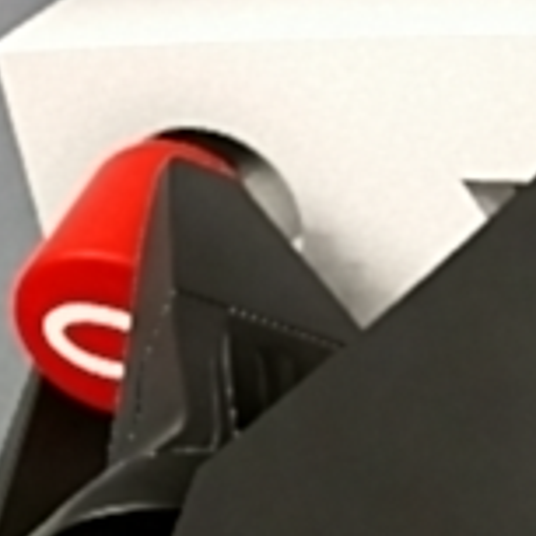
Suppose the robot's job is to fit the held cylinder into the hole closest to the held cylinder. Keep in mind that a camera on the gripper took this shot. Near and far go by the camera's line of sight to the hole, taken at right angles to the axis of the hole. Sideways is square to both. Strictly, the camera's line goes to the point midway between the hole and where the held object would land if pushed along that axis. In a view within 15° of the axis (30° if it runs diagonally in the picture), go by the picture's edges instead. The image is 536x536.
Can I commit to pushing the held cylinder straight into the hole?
Not yet. Swing the held cylinder's rear end 5 deg left, pivoting on its leading end. Shift the held cylinder 3.5 mm right and 1.7 mm farther from the camera. Then slide it straight in.
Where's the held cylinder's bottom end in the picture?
[175, 219]
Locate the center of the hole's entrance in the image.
[205, 218]
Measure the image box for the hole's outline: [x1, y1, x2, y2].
[112, 126, 302, 302]
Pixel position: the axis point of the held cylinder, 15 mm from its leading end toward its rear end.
[142, 280]
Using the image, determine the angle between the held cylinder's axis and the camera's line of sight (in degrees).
40
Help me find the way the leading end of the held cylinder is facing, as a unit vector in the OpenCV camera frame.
[0.33, -0.57, 0.75]
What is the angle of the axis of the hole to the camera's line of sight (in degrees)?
37
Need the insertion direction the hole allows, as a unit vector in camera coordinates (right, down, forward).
[0.40, -0.50, 0.76]
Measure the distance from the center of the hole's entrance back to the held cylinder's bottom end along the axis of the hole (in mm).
6.8
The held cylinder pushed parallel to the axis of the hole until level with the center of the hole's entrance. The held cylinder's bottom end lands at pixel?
[192, 198]
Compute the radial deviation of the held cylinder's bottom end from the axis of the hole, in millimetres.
3.9
